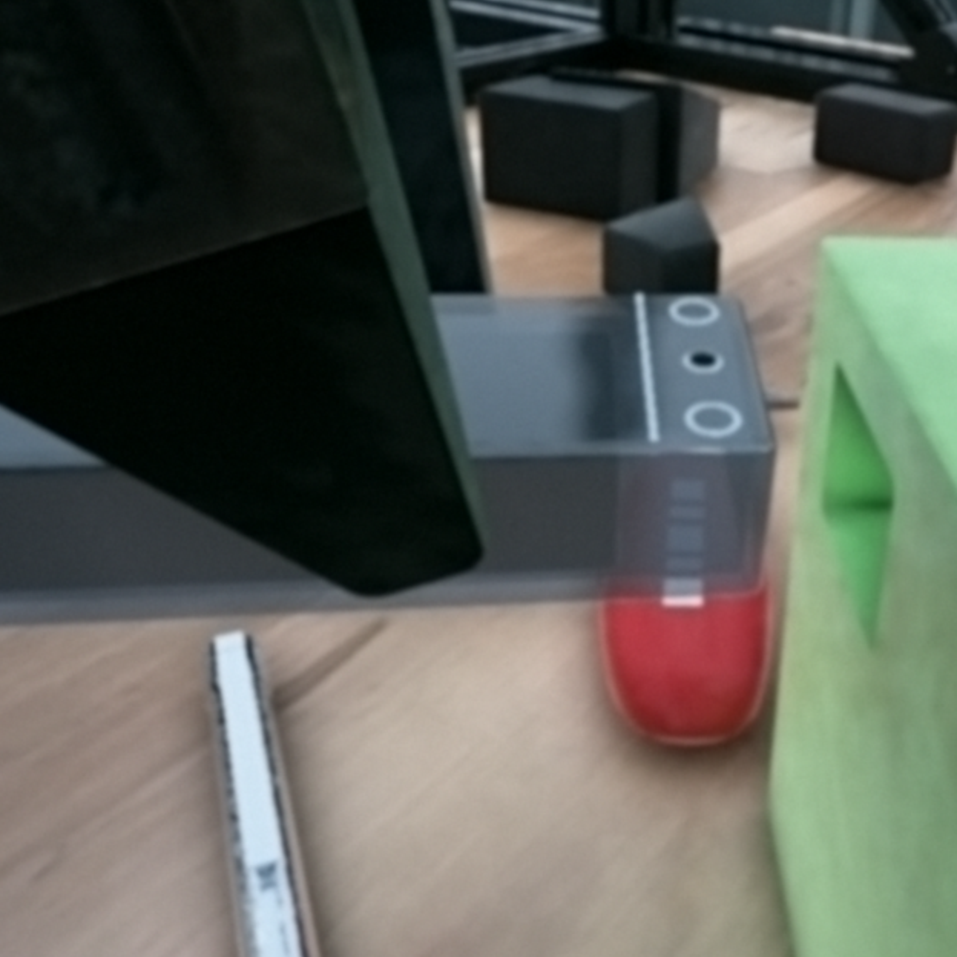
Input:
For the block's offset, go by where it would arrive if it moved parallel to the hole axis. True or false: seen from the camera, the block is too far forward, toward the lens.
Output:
True
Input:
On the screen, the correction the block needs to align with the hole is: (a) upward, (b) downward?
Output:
(b) downward
